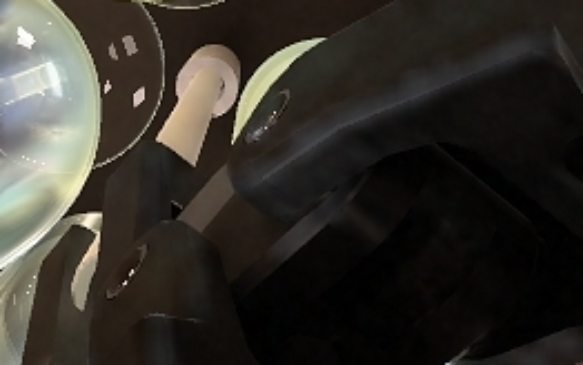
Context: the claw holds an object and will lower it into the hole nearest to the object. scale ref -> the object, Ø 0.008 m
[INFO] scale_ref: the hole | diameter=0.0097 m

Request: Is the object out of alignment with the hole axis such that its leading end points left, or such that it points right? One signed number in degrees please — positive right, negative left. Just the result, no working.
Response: 1
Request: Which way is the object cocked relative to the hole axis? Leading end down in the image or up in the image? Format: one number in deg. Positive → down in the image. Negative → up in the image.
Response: -1
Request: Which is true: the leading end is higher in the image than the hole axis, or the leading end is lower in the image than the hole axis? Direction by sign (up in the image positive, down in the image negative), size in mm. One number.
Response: 2
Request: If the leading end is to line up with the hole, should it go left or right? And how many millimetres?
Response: 0 mm
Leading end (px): x=207, y=82
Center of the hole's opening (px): x=207, y=87
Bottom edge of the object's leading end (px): x=207, y=97
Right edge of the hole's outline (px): x=224, y=87
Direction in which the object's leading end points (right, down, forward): [0.02, -0.01, 1.00]
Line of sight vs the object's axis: 6°
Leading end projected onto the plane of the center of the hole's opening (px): x=208, y=81
